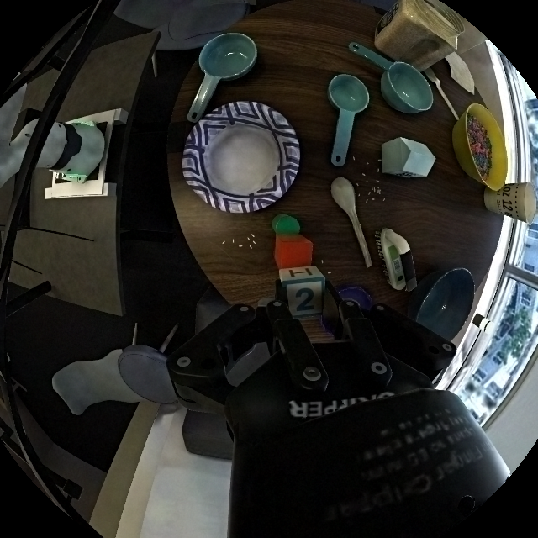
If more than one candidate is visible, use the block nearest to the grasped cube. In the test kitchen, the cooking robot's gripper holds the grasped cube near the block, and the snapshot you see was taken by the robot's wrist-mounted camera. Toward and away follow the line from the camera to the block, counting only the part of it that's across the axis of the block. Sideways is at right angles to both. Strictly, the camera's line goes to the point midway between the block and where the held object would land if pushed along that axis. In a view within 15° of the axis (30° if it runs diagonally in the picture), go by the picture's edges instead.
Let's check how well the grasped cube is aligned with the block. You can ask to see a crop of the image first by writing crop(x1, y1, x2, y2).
crop(250, 230, 350, 330)
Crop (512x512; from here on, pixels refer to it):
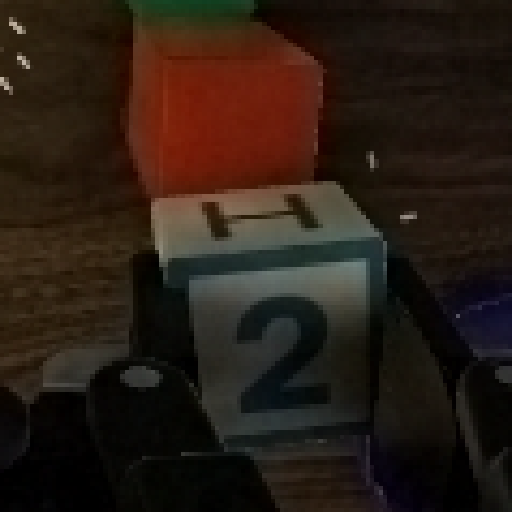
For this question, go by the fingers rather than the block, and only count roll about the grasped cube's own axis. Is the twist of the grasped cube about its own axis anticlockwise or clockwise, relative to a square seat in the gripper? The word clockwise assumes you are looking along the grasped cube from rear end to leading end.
Anticlockwise
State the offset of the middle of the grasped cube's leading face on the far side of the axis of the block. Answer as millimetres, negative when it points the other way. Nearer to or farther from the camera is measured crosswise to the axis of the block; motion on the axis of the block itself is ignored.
12.9
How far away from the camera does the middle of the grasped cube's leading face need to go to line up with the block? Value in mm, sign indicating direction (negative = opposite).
-12.9
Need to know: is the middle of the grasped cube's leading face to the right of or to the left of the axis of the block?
Left
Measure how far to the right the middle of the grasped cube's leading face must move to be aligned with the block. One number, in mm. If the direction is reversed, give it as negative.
10.7
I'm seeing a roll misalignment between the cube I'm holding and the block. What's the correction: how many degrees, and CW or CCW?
8° CW
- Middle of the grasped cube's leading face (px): (250, 277)
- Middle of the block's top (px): (239, 140)
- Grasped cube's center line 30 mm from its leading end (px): (281, 351)
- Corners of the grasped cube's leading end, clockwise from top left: (149, 197), (338, 178), (343, 351), (164, 371)
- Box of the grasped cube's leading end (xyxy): [149, 178, 343, 371]
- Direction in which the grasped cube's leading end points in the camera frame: [-0.02, -0.28, 0.96]
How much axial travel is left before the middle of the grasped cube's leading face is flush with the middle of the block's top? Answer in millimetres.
Unclear from this far: roughly 19 to 41 mm. A closer look would settle it.
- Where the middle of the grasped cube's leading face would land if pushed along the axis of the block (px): (224, 227)
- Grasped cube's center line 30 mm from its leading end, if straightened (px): (288, 353)
